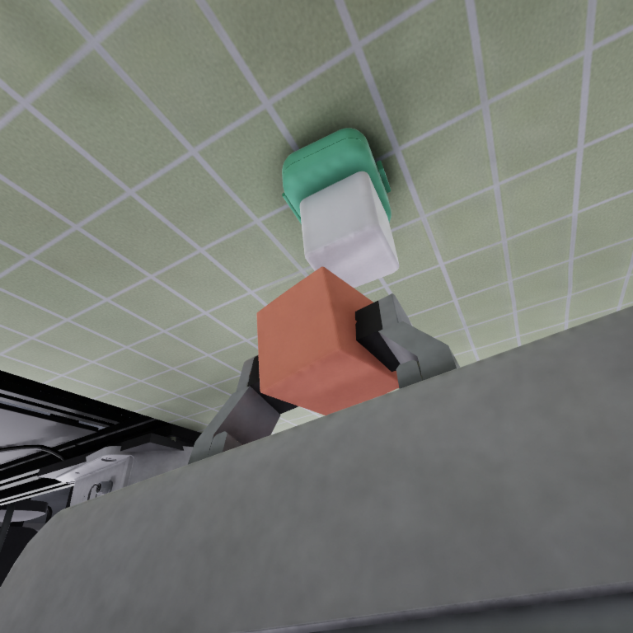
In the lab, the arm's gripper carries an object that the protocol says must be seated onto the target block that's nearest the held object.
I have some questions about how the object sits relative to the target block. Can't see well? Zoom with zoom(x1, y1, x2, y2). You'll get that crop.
zoom(130, 170, 410, 450)
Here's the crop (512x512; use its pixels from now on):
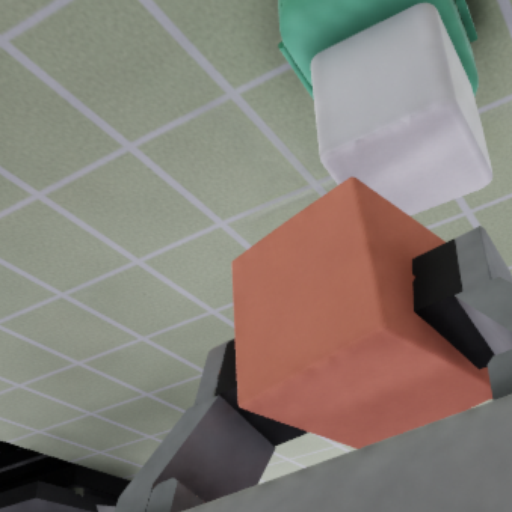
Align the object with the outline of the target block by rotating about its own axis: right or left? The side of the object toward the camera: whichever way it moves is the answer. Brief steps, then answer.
Across its leading end, its midline runs from (291, 294) to (412, 214)
Matched to the target block, that would run from (278, 285) to (423, 226)
So it's rolled about 16° left
Final answer: Right
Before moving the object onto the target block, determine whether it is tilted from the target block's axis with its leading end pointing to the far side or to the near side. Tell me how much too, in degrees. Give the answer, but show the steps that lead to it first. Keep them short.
If it were straight, the object would be seen about 55° from end-on
It's seen about 51° from end-on
Its tail end leans 55 - 51 = 4° to the near side, so its leading end points to the far side
Final answer: 4° to the far side
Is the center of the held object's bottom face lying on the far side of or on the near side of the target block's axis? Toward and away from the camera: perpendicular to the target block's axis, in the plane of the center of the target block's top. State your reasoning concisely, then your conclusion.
Leading end at (348, 256), target block at (408, 172)
Gap along the axis ≈ 22.5 mm
Pushed straight on, it lands at (338, 176)
Its miss has a component of 7.5 px to the near side
Scale that way ≈ 2.9 px/mm
Offset = 7.5 / 2.9 = 2.6 mm
Final answer: Near side
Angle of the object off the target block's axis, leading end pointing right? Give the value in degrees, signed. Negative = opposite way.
-1
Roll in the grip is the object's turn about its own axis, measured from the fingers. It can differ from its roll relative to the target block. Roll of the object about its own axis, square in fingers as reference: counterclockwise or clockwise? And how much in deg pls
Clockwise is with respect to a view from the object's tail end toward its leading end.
12° counterclockwise
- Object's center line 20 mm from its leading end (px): (359, 337)
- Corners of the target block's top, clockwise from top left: (310, 158), (454, 96), (498, 185), (372, 232)
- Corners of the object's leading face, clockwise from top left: (229, 262), (351, 170), (463, 251), (345, 322)
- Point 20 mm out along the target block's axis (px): (422, 242)
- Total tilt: 4°
